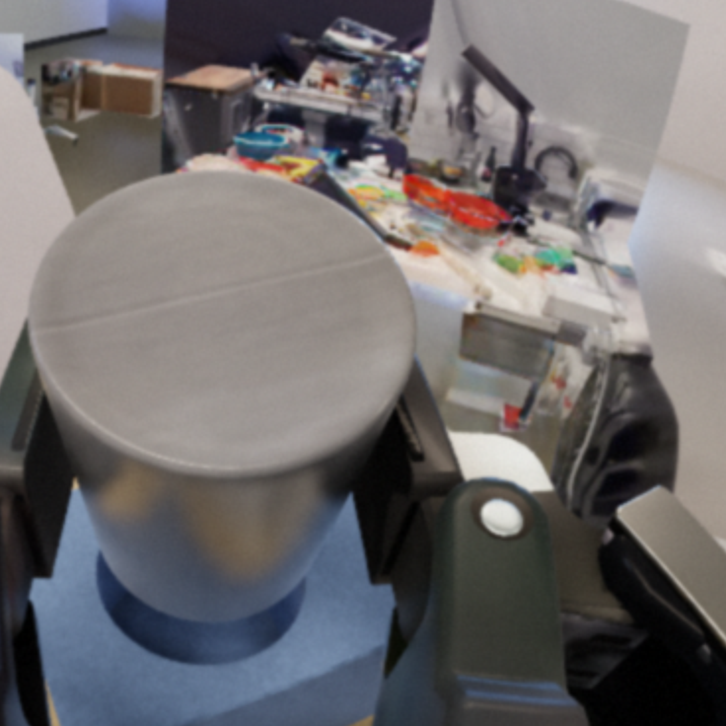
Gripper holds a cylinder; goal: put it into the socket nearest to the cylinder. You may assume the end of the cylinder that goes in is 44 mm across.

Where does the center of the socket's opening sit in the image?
[201, 571]

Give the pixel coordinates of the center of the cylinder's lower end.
[208, 511]

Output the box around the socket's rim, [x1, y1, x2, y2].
[96, 493, 305, 664]

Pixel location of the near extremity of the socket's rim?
[189, 664]

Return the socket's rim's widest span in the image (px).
210 px

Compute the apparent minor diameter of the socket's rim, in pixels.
170 px

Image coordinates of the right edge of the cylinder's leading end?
[322, 522]

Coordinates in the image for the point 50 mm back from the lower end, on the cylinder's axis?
[224, 357]

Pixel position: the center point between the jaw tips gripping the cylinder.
[215, 345]

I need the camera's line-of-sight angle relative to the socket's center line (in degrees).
34.7°

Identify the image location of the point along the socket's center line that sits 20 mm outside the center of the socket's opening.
[208, 512]

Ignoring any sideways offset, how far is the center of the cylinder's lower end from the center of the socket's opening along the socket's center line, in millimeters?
20.2 mm

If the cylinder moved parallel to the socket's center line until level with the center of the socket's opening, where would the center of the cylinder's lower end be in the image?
[201, 570]

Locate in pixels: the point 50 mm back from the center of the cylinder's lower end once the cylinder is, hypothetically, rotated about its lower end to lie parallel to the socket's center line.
[235, 278]

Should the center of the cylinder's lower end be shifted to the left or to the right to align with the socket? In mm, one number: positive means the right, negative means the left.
0.0

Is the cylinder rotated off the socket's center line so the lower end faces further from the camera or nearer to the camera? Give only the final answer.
further
